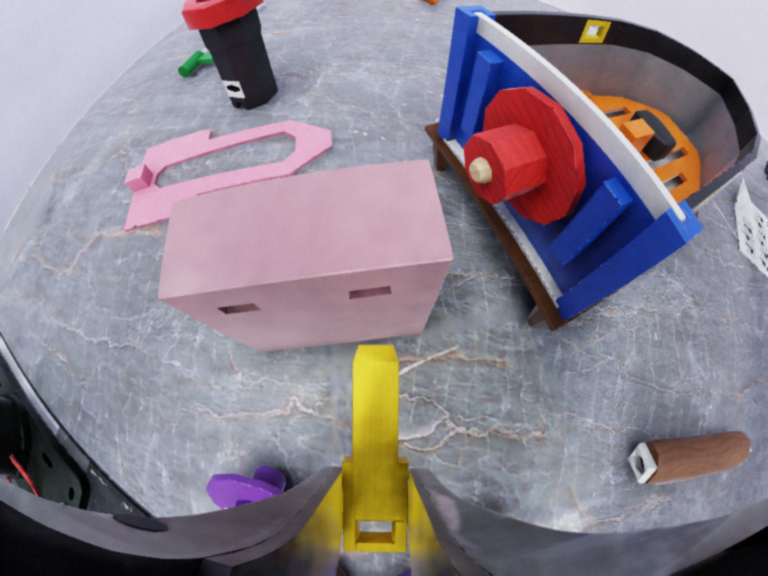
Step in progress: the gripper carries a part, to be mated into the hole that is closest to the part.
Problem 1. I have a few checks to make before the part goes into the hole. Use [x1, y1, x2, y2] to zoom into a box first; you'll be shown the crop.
[210, 240, 540, 570]
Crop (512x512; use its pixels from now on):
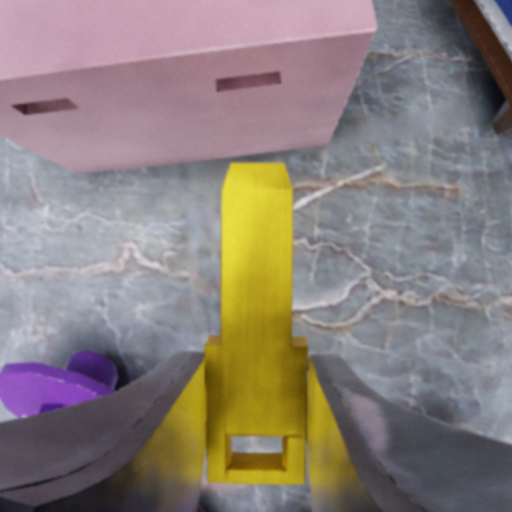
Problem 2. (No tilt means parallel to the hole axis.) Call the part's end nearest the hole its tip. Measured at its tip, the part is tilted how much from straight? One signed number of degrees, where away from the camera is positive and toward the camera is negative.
-8°
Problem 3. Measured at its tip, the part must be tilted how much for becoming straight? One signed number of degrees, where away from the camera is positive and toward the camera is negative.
+8°
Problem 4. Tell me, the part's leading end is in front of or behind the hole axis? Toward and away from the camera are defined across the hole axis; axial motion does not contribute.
in front
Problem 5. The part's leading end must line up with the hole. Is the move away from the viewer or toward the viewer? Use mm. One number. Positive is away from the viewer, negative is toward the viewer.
+3.9
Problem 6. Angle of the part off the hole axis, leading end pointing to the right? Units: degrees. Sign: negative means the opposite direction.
+8
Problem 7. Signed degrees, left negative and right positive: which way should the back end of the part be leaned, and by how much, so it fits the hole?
+8°
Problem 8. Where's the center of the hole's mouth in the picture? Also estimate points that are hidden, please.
[247, 81]
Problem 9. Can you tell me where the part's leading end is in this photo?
[257, 163]
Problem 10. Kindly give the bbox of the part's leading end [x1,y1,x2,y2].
[227, 162, 287, 163]
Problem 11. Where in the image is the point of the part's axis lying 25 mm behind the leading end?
[257, 294]
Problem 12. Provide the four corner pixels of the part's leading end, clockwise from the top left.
[227, 162], [287, 162], [286, 163], [230, 163]
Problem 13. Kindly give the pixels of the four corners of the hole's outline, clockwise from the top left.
[212, 79], [281, 71], [280, 83], [216, 91]
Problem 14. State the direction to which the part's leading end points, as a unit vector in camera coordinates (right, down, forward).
[0.01, -0.98, 0.22]
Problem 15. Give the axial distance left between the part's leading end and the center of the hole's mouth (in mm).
17.7
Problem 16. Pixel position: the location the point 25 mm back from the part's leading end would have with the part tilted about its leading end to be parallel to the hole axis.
[275, 295]
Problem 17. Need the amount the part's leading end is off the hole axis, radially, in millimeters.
3.9
